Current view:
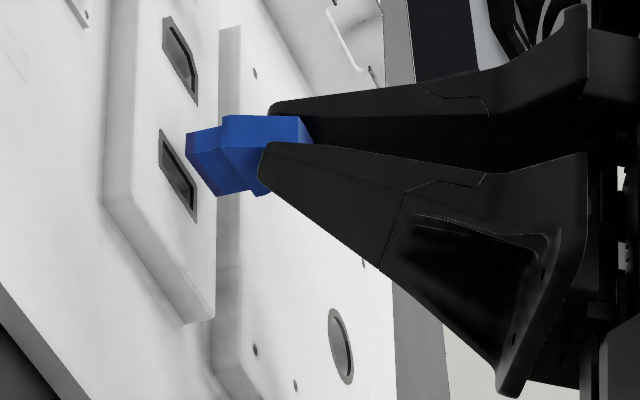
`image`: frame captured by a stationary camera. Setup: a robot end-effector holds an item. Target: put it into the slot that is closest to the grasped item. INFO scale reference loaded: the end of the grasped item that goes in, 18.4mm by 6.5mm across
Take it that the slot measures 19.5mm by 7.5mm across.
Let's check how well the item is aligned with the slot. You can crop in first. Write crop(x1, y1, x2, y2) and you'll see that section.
crop(110, 100, 290, 280)
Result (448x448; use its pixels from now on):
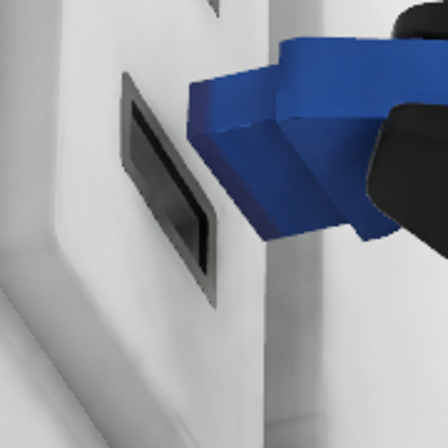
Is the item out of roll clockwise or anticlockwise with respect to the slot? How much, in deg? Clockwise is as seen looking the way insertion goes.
Anticlockwise, 3.6 deg
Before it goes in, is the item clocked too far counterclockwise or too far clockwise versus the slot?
counterclockwise
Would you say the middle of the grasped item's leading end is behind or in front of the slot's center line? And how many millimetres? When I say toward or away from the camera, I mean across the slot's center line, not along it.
Behind, 3.5 mm
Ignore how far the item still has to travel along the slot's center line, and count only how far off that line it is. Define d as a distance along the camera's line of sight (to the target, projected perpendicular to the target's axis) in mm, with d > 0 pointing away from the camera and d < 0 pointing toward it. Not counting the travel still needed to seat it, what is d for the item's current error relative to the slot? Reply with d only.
3.5
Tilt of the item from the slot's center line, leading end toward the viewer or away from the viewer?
Away
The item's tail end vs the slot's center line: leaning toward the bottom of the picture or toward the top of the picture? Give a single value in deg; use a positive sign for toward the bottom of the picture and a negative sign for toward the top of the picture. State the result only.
1.4
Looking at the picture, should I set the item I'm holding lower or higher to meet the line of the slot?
lower
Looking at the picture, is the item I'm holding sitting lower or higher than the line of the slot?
higher
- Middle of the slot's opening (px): (169, 188)
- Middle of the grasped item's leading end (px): (226, 163)
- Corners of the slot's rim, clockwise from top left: (130, 96), (208, 218), (207, 280), (128, 158)
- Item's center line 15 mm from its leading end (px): (373, 131)
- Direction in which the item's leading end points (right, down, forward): [-0.93, 0.19, 0.30]
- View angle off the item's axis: 69.8 deg
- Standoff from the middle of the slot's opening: 5.0 mm
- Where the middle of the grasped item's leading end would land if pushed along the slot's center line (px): (177, 175)
